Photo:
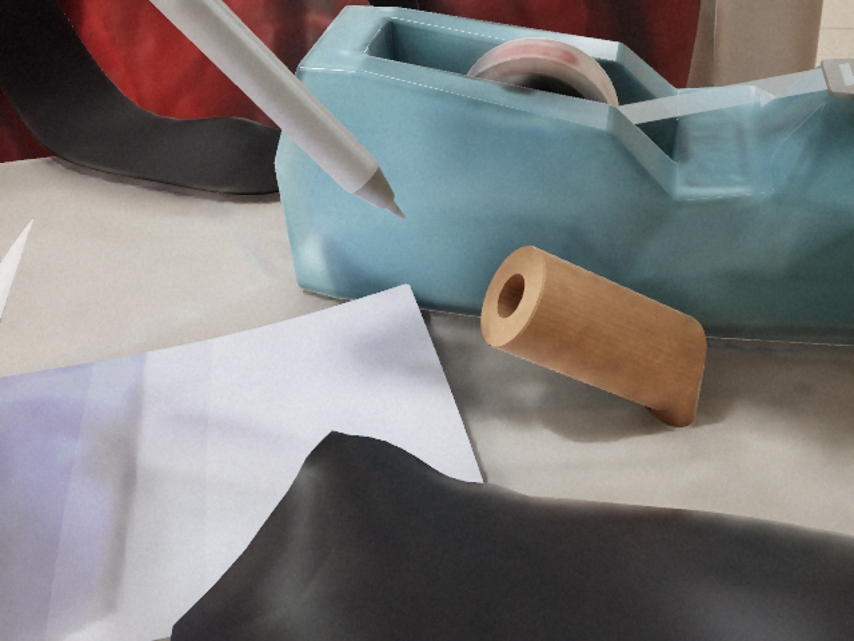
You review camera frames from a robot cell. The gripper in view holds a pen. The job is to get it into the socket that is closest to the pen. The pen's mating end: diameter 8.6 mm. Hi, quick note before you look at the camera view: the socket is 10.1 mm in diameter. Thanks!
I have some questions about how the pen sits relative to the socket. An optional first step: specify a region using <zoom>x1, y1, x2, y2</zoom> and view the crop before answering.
<zoom>240, 30, 670, 460</zoom>
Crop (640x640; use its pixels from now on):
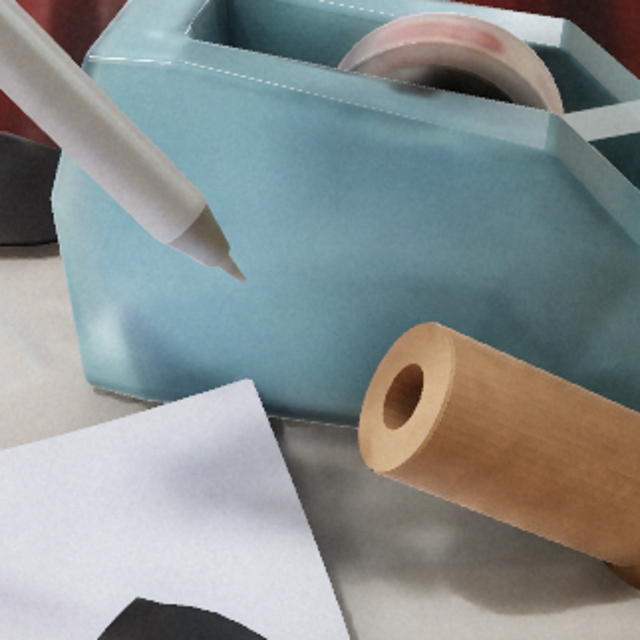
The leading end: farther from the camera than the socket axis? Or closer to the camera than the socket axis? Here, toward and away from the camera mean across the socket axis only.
Closer
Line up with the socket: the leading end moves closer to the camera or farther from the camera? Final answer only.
Farther
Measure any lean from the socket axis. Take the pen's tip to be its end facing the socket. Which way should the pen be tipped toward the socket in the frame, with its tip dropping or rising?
rising
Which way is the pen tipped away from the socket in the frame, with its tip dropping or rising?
dropping
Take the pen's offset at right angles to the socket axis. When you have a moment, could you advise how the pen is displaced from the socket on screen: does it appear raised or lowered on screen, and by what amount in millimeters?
Raised, 6 mm
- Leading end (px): (243, 281)
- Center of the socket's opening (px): (402, 396)
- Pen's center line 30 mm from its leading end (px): (76, 113)
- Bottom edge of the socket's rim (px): (388, 429)
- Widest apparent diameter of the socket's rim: 71 px
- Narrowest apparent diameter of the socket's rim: 33 px
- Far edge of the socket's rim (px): (388, 389)
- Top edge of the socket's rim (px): (417, 363)
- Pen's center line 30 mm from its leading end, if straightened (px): (30, 189)
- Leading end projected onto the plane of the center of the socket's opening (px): (435, 363)
